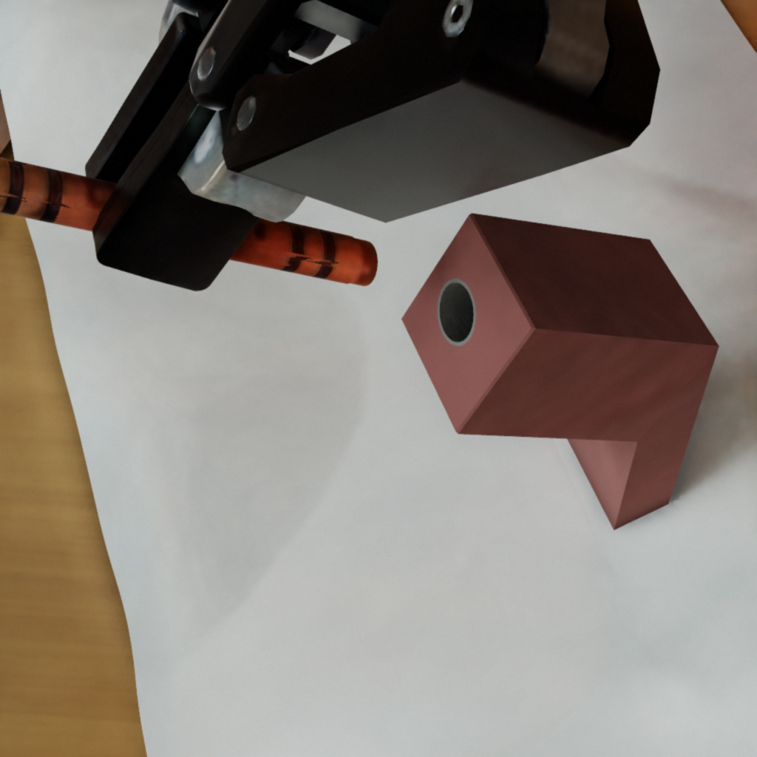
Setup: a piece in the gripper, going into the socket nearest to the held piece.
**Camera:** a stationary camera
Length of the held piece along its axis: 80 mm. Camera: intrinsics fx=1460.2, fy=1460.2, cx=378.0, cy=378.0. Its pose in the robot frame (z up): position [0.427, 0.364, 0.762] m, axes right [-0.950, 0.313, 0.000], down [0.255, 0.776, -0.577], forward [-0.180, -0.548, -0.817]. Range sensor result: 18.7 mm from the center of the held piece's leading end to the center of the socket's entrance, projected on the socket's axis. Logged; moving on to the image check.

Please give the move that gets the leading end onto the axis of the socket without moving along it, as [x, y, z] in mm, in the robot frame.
[1.1, 8.0, -2.1]

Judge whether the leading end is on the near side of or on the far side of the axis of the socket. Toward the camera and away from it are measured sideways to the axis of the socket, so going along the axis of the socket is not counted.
Far side

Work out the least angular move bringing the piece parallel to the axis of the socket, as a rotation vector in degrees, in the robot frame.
[-3, 0, 6]

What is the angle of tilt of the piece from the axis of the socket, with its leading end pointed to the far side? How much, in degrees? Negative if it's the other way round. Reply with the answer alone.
-4.8

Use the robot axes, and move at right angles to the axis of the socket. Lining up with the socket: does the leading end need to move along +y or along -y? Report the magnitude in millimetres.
+y, 8 mm

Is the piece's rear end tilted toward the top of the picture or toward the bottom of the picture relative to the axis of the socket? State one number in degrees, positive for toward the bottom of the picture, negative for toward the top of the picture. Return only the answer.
-4.9

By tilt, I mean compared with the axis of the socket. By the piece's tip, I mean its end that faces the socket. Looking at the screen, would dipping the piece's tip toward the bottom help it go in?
No
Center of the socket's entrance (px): x=456, y=312
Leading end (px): x=368, y=264
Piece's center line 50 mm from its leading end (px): x=116, y=209
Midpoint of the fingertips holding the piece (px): x=143, y=229
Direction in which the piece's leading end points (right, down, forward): [0.86, 0.15, 0.48]
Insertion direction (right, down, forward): [0.83, 0.06, 0.55]
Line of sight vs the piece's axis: 62.2°
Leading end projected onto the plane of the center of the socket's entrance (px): x=448, y=273
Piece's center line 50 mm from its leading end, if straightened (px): x=122, y=235
